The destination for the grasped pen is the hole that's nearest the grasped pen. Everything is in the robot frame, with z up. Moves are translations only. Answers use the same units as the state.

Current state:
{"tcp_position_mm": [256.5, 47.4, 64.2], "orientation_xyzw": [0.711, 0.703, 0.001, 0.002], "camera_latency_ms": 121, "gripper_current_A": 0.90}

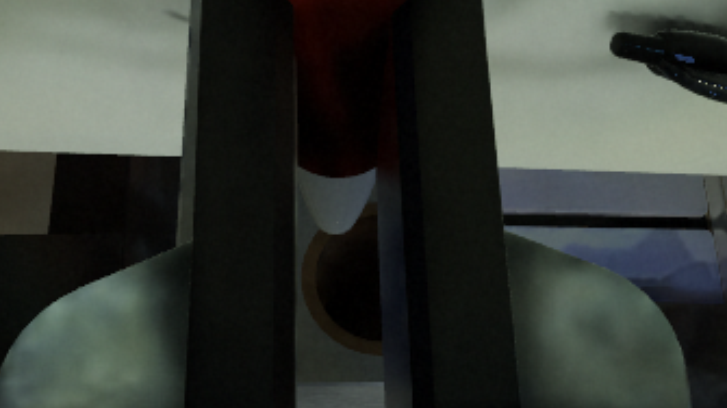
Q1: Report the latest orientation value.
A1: [0.711, 0.703, 0.001, 0.002]
